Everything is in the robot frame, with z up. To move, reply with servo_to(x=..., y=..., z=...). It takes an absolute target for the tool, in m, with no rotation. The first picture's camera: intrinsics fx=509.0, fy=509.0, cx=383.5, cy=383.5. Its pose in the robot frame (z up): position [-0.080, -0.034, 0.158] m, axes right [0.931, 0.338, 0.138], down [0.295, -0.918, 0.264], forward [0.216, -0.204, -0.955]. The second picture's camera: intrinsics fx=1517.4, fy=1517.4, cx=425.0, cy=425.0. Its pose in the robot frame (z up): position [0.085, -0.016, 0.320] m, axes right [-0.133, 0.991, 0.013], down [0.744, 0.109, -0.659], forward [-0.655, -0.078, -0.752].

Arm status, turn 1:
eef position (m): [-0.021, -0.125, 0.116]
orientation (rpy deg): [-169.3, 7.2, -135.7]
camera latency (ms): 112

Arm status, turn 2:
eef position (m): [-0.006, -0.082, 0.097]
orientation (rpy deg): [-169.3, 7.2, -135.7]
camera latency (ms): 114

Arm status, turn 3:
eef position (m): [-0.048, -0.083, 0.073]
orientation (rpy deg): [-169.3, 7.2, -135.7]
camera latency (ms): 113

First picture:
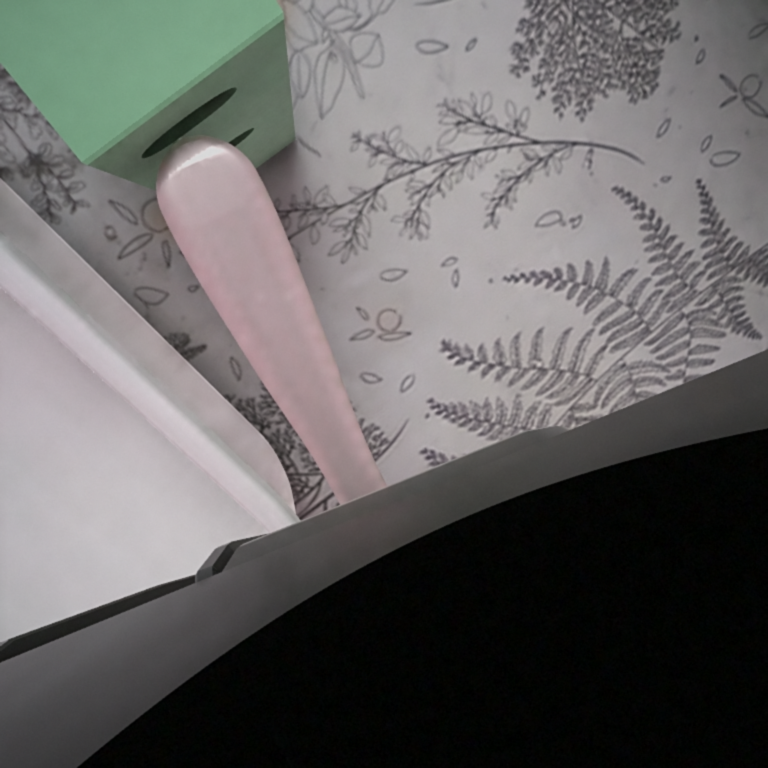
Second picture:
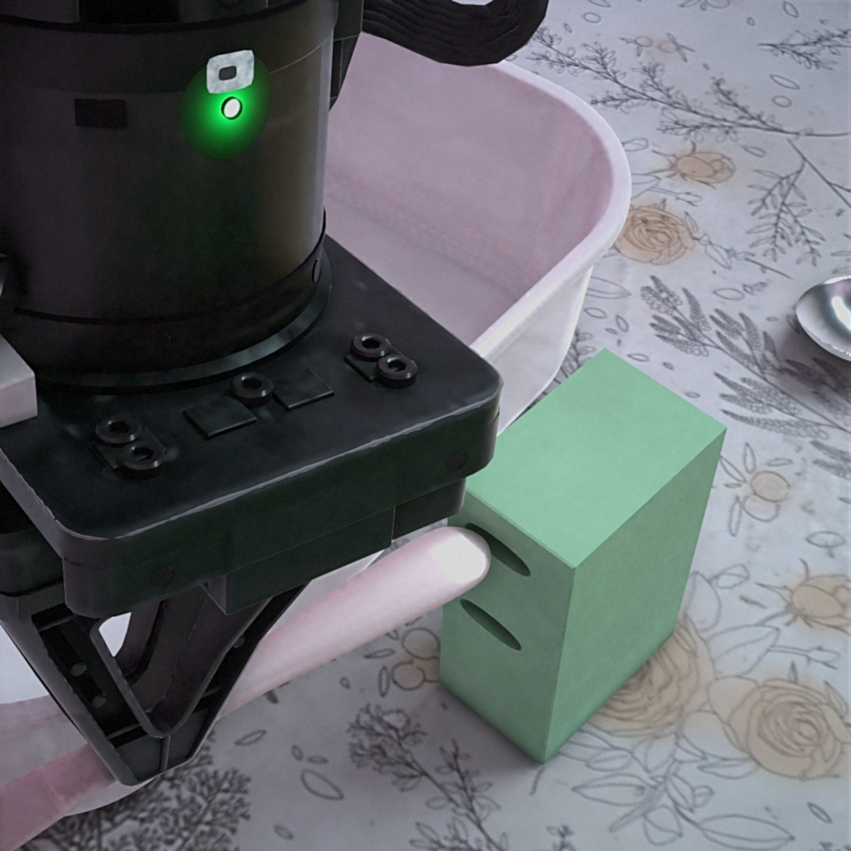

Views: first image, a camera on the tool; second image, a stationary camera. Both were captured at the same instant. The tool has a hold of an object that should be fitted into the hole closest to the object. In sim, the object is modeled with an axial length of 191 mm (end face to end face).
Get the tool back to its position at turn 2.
servo_to(x=-0.006, y=-0.082, z=0.097)
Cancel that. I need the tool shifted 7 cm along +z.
servo_to(x=-0.048, y=-0.083, z=0.143)
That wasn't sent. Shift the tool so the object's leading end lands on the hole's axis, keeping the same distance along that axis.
servo_to(x=-0.047, y=-0.081, z=0.070)
